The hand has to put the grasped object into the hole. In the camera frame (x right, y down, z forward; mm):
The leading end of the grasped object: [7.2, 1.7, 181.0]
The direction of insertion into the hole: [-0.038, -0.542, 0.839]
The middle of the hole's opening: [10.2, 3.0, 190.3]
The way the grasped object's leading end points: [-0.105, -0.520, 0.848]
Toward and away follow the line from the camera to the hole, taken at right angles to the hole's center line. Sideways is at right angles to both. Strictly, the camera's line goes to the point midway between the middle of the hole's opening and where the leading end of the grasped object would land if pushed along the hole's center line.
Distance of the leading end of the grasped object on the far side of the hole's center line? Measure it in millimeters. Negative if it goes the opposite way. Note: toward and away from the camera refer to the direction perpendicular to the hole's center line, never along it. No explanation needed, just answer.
-7

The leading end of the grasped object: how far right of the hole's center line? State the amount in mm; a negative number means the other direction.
-2

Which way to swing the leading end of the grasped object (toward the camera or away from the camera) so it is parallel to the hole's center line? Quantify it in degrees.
1 deg toward

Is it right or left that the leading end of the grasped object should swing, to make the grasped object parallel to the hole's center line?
Right
